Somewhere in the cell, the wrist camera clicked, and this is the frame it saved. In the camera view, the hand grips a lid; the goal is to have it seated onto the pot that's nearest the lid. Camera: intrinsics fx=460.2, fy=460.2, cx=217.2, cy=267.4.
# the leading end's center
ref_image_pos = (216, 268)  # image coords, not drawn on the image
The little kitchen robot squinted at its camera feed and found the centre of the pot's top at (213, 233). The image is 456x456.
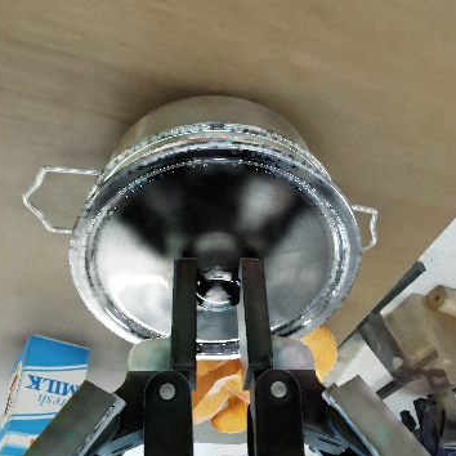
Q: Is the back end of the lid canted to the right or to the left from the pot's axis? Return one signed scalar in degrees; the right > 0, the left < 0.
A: 0
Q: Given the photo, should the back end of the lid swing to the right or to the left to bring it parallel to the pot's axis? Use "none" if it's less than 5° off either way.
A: none
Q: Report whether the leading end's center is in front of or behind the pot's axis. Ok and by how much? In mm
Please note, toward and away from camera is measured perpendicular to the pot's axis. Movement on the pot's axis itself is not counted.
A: In front, 10 mm
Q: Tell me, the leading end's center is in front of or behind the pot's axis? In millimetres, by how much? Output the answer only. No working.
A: In front, 10 mm
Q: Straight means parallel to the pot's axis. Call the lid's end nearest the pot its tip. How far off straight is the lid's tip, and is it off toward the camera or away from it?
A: 8°, away from the camera
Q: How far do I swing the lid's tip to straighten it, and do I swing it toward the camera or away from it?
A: 8°, toward the camera
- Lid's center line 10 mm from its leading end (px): (217, 288)
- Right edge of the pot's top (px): (339, 227)
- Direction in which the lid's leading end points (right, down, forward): [-0.04, -0.68, 0.73]
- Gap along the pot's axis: 26 mm
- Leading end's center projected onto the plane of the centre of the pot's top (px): (213, 214)
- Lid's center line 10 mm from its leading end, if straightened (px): (217, 291)
